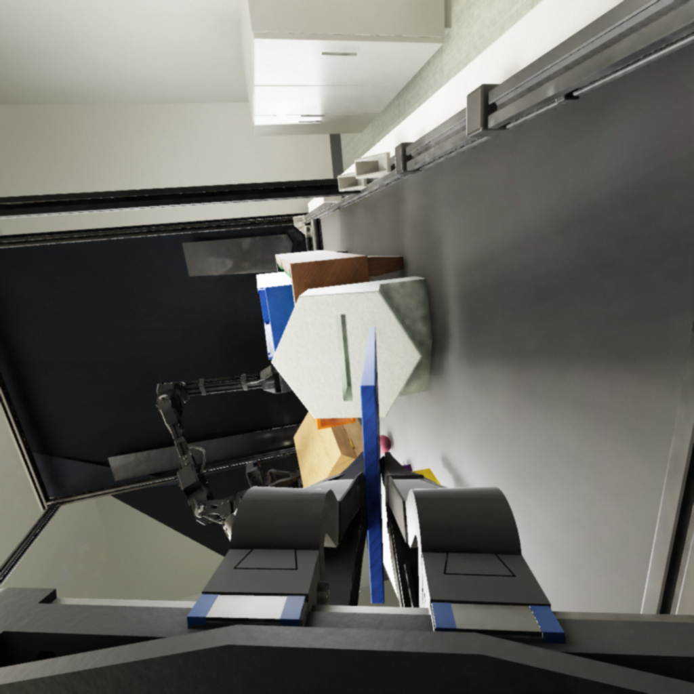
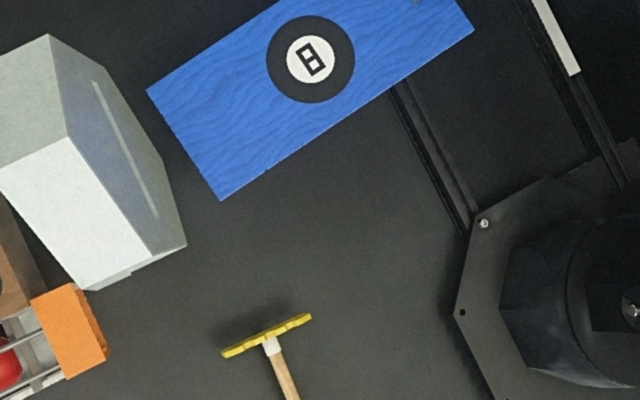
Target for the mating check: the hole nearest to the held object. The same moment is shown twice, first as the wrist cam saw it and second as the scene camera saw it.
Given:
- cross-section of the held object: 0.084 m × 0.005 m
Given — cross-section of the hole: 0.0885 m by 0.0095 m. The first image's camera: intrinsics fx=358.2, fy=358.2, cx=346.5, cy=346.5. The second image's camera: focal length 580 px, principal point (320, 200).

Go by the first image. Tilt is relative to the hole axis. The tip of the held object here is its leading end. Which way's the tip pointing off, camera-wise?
Away from the camera.

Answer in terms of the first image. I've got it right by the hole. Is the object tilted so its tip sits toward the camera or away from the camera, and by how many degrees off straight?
Tip away from the camera, 9°

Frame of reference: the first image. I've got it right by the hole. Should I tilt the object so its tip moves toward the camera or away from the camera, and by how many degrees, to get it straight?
Tip toward the camera, 9°

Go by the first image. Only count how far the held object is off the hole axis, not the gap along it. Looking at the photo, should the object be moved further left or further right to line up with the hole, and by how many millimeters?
Further left, 30.1 mm

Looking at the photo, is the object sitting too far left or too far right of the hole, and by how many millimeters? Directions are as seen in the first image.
Too far right, 30.1 mm
